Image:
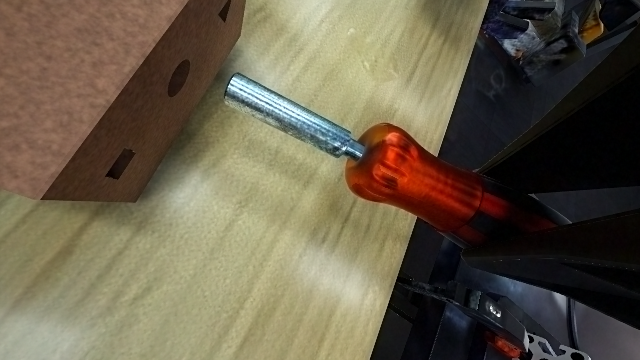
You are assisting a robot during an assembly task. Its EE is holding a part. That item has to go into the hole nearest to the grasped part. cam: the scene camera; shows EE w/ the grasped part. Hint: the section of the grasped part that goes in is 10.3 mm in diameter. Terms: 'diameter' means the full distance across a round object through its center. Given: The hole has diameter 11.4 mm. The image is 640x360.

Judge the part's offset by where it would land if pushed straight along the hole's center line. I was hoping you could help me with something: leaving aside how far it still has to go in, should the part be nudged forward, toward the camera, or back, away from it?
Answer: forward
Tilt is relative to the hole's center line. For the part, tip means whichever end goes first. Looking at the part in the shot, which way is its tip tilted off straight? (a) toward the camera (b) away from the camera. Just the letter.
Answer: b
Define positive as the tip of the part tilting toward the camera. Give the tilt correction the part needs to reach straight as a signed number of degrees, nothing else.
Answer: 5
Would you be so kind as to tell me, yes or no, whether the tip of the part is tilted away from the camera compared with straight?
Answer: Yes
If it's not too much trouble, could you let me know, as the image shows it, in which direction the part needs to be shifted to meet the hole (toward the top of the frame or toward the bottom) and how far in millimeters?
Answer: Toward the bottom of the frame, 5.2 mm
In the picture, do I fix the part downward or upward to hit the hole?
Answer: Fix it downward in the picture.
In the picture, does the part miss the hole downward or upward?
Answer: It misses upward in the picture.
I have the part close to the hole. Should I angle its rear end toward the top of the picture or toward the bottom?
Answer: Bottom
